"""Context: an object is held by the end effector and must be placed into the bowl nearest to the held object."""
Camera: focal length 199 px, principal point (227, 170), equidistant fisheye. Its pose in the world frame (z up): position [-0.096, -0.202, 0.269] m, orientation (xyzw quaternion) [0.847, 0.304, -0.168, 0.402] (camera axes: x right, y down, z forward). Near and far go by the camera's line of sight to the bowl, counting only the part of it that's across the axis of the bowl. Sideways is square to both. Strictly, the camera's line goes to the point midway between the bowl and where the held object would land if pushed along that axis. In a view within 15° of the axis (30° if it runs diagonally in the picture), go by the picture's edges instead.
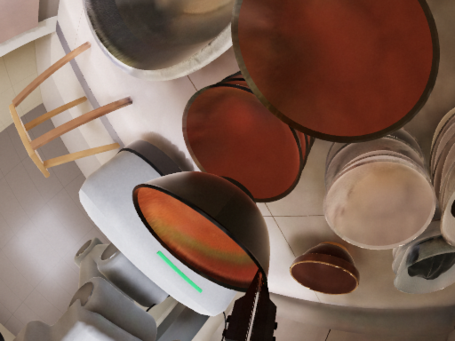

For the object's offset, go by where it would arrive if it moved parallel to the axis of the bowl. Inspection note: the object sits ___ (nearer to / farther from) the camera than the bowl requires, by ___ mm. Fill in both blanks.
Farther from, 23.5 mm
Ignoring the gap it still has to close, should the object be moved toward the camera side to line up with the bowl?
Yes
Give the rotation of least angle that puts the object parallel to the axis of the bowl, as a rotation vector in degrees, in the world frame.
[1, 0, 0]
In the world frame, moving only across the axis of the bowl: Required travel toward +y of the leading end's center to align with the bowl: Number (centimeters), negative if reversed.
2.36
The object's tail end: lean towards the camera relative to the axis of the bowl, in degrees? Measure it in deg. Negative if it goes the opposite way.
1
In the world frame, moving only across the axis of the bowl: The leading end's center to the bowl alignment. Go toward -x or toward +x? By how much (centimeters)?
-x, 2.53 cm
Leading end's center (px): (231, 198)
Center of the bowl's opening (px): (234, 152)
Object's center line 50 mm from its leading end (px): (199, 239)
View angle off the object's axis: 56 degrees
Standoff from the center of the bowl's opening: 2.28 cm
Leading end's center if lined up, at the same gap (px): (219, 166)
